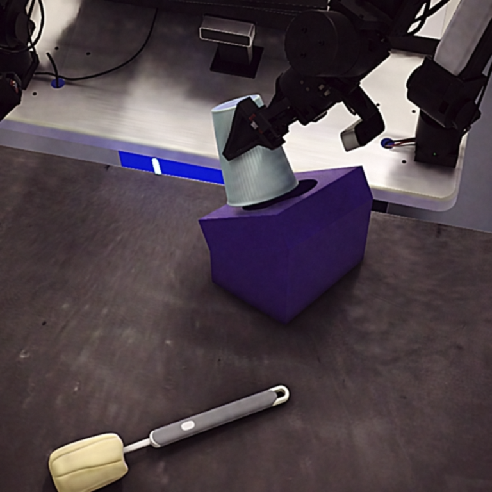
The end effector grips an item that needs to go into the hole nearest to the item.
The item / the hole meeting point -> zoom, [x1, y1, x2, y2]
[160, 30, 360, 230]
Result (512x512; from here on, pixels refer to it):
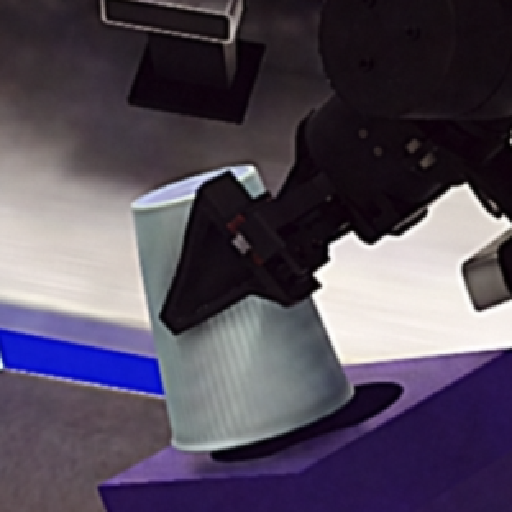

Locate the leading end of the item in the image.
[264, 418]

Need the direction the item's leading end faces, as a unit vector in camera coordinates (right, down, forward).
[0.29, 0.92, 0.27]

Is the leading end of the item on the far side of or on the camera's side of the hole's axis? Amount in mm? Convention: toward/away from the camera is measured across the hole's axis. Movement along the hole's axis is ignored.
Can't tell exactly from this view: somewhere between 8.0 mm to the camera's side and 7.0 mm to the far side. I'd look again from closer, or from another side.

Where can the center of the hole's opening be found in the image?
[307, 421]

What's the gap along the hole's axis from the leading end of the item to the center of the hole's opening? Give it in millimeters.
8.3 mm

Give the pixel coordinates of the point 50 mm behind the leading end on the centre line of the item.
[231, 310]

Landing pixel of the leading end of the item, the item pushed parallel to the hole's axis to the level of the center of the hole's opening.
[270, 435]

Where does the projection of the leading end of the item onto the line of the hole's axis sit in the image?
[300, 403]

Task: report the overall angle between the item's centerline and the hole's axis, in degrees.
3°
